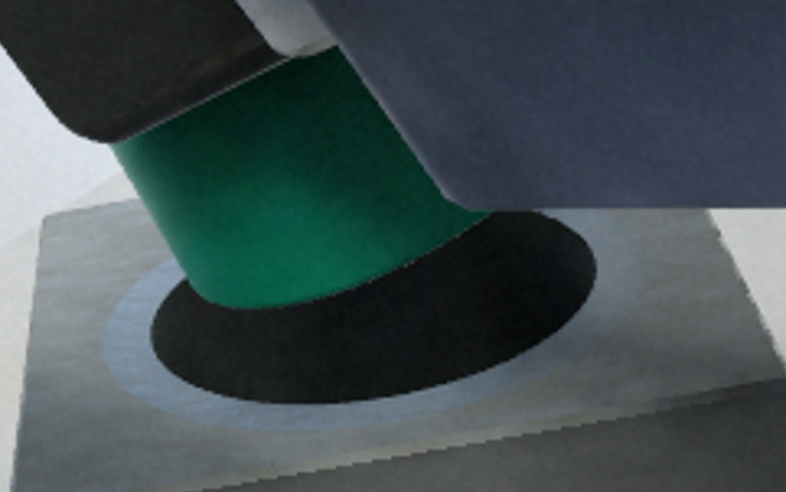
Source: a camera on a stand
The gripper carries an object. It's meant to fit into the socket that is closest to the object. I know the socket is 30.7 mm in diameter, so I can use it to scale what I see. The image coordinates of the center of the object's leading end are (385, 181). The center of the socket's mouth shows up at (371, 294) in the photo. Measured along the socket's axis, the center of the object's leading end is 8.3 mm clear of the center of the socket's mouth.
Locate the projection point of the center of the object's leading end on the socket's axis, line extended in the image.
(351, 184)

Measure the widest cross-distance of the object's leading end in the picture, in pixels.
442 px

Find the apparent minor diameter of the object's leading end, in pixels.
161 px

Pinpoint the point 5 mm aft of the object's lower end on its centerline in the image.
(351, 119)

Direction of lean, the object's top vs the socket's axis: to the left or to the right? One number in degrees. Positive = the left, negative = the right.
+17

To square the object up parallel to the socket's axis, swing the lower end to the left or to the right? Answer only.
left

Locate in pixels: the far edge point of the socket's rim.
(357, 207)

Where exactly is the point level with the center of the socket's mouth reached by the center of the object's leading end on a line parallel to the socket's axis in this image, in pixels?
(404, 291)

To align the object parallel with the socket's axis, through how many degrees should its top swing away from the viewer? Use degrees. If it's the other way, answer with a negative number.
0
